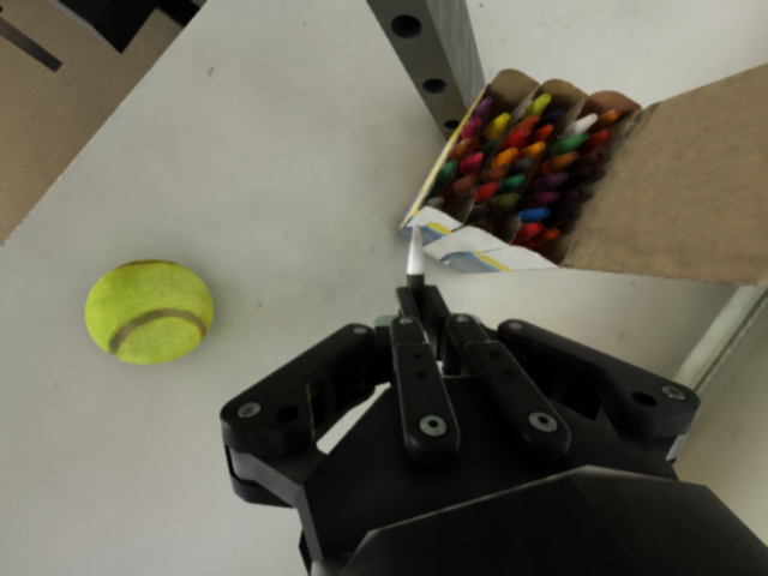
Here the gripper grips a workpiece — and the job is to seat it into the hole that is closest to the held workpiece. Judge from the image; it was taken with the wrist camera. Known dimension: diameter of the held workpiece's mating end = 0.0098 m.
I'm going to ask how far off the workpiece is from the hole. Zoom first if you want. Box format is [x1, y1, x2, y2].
[270, 0, 650, 380]
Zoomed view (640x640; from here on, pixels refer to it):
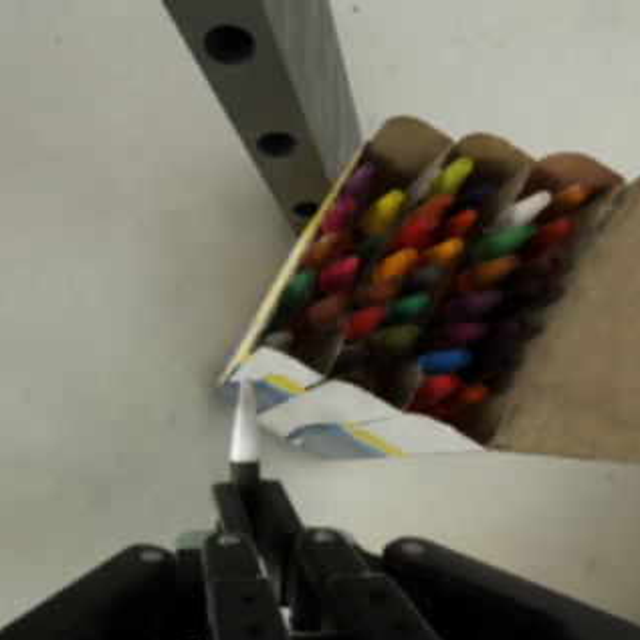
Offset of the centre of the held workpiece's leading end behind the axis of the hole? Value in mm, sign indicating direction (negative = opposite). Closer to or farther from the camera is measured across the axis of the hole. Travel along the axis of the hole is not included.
-5
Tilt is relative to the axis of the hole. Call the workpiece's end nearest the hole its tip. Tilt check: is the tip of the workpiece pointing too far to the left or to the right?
left
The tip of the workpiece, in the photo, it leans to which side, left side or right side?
left
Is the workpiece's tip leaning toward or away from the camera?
It's leaning toward the camera.
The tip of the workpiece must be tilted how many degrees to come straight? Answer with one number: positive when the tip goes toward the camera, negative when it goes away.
-8°
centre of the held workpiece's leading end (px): (246, 377)
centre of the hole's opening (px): (277, 145)
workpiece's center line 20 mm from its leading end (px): (245, 444)
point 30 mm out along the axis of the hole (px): (264, 242)
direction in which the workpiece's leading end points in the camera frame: [0.00, -0.99, -0.14]
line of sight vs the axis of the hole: 59°
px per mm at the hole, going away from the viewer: 1.9
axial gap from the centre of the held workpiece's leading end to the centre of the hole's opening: 72 mm
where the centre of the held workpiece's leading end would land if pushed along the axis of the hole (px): (278, 135)
